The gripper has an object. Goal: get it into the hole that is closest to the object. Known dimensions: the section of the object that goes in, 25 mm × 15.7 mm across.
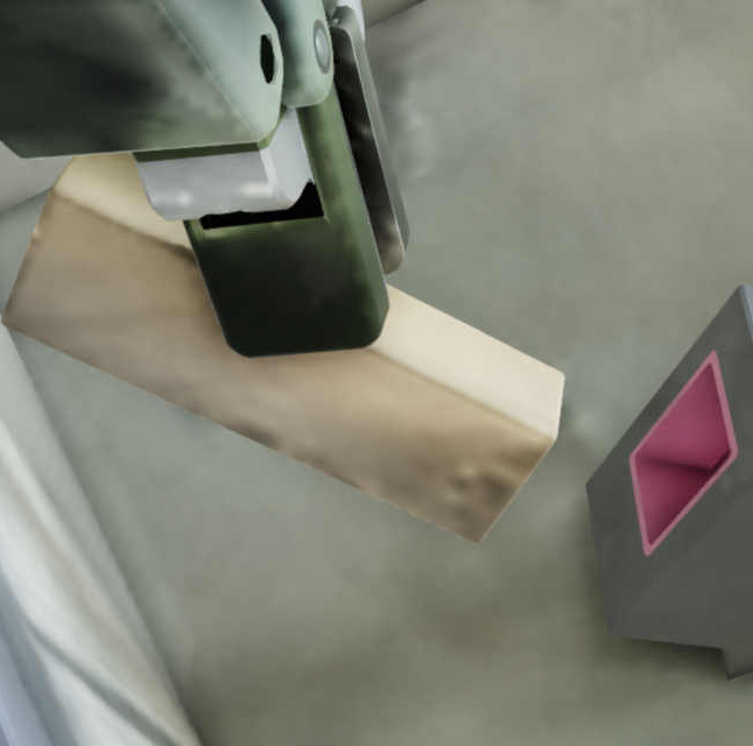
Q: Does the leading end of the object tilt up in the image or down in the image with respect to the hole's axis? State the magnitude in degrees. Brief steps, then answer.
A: Leading end at [523, 460]
50 mm back along its center line: [210, 313]
If it were straight, that would be at [184, 407]
The difference has a component of 97.8 px up in the image
At about 7.26 px/mm, that's 97.8 / 7.26 = 13.5 mm
Its tail end leans asin(13.5 / 50) = 16° that way, so its leading end points down in the image
Answer: 16° down
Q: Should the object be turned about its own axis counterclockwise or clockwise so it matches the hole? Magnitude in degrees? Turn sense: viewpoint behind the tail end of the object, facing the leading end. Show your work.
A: Across its leading end, its midline runs from [484, 512] to [563, 404]
Matched to the hole, that would run from [486, 503] to [562, 413]
So it's rolled about 9° counterclockwise
Answer: 9° clockwise
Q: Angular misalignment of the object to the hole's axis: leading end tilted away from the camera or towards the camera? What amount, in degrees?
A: 8° towards
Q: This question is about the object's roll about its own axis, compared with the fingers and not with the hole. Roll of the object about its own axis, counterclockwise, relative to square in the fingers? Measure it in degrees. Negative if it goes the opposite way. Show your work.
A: Across its leading end, its midline runs from [484, 512] to [563, 404]
Square in the fingers, that would run from [485, 511] to [563, 405]
So it's rolled about 2° counterclockwise
Answer: 2
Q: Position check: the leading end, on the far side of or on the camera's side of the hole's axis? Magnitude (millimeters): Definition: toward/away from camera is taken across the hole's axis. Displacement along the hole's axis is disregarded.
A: 4.2 mm to the far side
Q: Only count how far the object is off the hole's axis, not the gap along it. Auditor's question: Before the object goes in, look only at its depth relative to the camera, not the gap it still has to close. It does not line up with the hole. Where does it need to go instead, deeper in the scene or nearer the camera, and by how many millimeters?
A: Nearer the camera, 4.2 mm
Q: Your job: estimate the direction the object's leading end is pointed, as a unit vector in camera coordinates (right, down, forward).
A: [0.88, 0.43, 0.23]
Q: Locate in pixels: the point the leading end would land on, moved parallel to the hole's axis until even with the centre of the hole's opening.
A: [662, 482]
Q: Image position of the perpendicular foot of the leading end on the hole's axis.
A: [538, 432]
